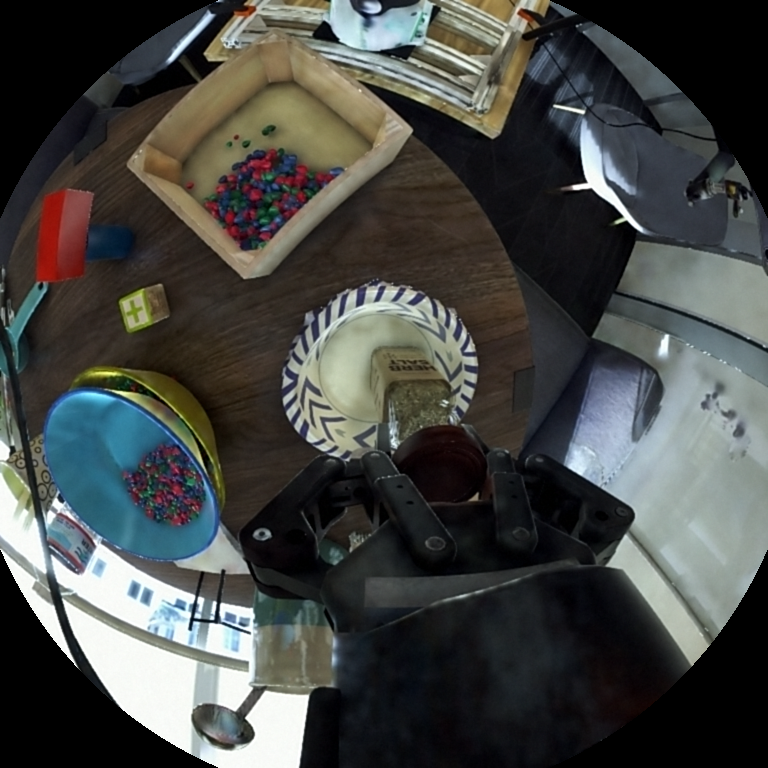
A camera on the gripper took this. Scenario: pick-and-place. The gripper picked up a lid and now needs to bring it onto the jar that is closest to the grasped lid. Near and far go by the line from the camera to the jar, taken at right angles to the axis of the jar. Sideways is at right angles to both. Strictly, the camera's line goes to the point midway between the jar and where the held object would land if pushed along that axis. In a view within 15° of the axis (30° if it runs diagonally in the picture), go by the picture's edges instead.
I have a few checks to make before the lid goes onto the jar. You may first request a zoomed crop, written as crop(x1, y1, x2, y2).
crop(340, 320, 540, 520)
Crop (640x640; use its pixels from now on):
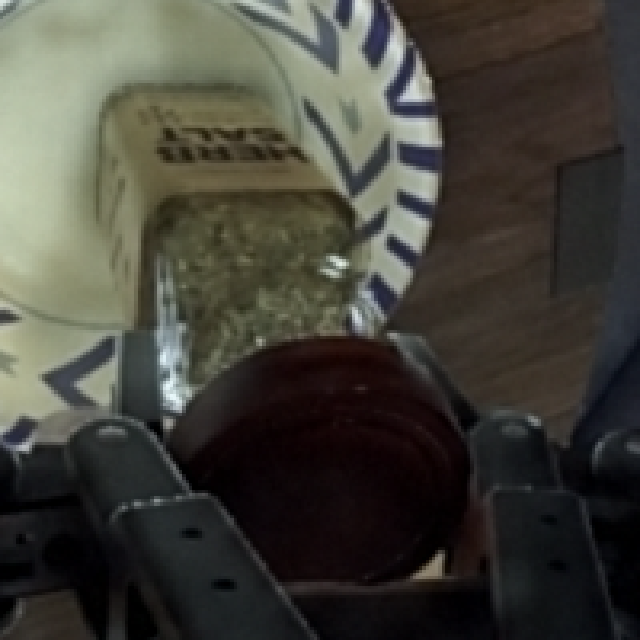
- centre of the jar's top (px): (294, 385)
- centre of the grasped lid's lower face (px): (309, 456)
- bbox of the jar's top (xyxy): [188, 291, 393, 469]
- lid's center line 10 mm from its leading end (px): (321, 503)
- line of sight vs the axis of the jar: 40°
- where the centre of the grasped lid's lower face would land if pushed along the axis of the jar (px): (263, 365)
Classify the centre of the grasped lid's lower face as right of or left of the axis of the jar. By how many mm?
left, 3 mm
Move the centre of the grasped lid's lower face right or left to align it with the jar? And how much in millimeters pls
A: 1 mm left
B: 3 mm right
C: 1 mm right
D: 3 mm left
B
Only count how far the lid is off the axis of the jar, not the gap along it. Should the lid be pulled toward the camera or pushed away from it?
pushed
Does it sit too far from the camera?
No.
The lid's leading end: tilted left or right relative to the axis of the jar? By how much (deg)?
right, 8°
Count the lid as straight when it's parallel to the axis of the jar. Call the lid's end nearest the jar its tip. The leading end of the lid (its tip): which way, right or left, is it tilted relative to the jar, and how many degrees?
Right, 8°
